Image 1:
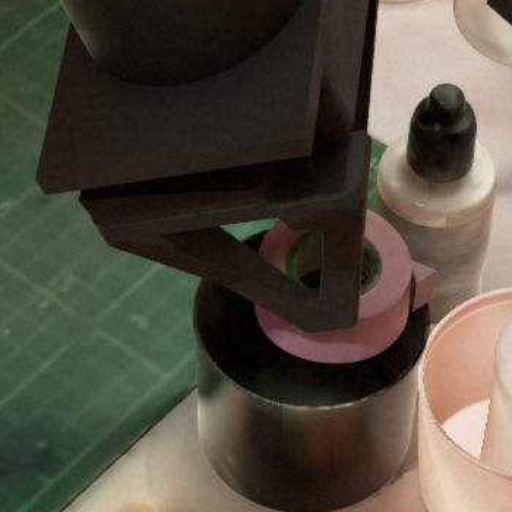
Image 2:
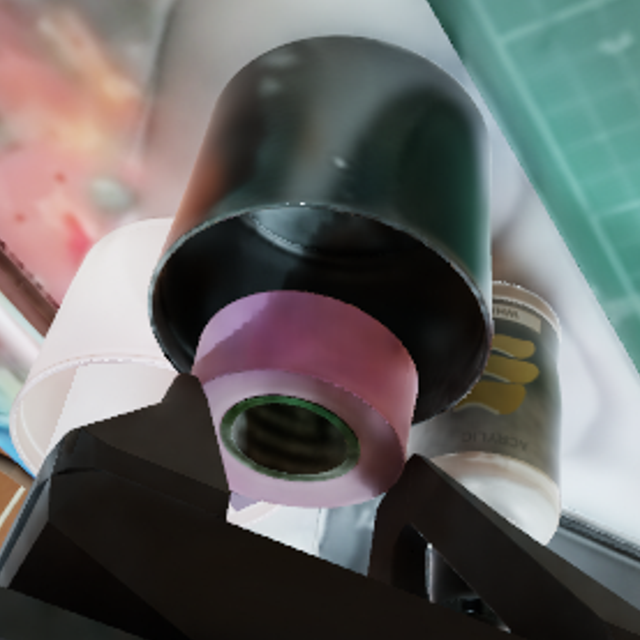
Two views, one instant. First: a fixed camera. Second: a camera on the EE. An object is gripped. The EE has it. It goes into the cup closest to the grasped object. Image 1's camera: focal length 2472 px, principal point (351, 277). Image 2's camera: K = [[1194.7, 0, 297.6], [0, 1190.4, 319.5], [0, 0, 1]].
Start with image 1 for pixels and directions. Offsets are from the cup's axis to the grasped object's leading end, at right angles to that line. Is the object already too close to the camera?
No
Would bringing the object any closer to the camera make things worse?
No
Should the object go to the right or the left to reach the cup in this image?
The left
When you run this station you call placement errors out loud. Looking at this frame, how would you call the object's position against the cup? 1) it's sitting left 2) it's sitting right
2
